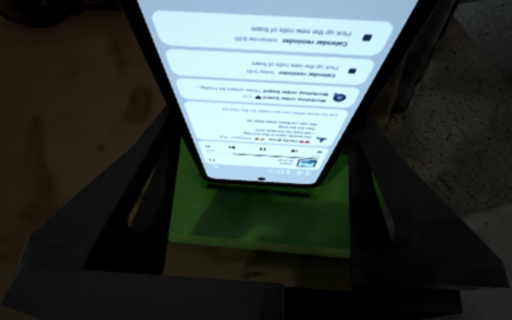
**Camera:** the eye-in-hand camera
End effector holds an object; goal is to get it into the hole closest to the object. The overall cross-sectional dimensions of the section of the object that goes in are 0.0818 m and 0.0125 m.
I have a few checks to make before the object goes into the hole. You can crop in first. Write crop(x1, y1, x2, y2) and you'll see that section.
crop(130, 0, 420, 290)
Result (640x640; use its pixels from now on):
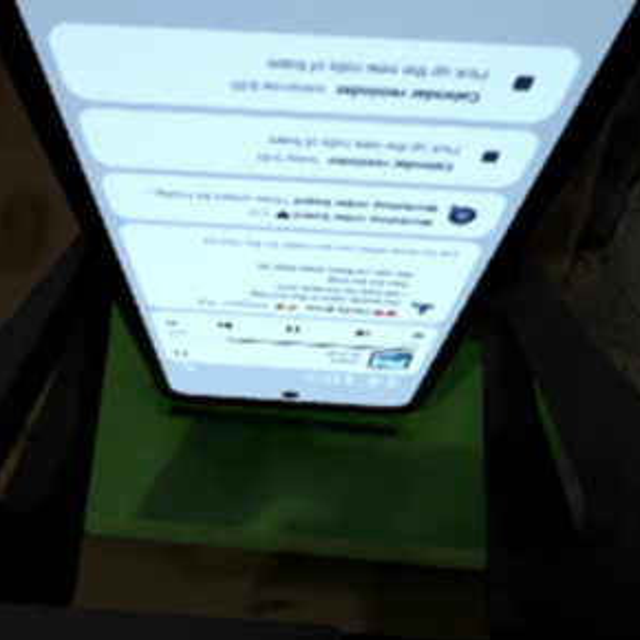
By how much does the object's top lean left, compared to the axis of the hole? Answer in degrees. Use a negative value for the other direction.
3
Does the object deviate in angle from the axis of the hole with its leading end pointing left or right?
right
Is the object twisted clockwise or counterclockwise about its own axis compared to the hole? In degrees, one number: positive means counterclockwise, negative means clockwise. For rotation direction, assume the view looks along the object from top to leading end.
1
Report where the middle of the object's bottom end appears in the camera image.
(289, 395)
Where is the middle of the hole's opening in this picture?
(288, 407)
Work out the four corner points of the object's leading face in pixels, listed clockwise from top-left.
(185, 372), (397, 384), (398, 419), (180, 406)
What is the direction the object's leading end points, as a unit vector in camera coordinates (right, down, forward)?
[0.00, 0.42, 0.91]
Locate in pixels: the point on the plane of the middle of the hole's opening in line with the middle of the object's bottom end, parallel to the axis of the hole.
(289, 398)
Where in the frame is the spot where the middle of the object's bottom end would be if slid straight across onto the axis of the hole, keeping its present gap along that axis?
(289, 404)
